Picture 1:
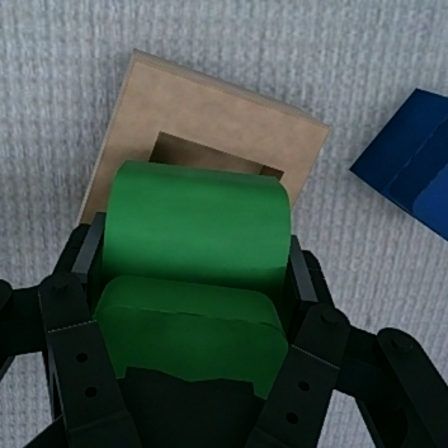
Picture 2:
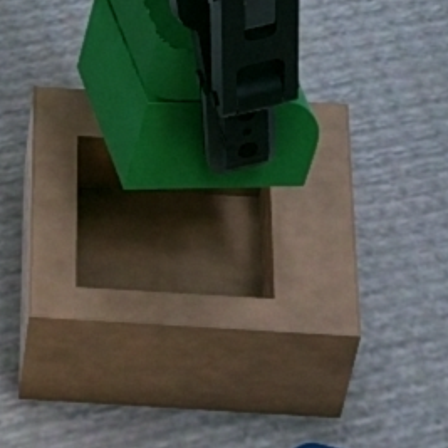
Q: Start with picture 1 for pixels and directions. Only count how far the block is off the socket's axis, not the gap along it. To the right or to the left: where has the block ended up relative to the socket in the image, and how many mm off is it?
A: To the left, 7.3 mm

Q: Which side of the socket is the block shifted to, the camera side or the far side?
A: The camera side, 6.5 mm.

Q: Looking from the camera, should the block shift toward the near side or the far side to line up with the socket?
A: Far side

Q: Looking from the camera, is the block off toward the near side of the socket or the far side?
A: Near side

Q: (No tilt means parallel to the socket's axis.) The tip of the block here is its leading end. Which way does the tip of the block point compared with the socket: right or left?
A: Right

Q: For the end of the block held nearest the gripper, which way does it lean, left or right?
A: left

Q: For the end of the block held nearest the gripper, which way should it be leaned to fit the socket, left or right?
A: right

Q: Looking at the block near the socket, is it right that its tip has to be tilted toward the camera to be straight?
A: Yes

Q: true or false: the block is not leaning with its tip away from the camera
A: false

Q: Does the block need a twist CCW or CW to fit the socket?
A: It needs a 13° twist CW.

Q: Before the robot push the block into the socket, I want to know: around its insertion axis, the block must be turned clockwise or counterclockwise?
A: Clockwise

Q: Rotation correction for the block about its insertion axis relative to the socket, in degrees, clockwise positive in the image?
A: +13
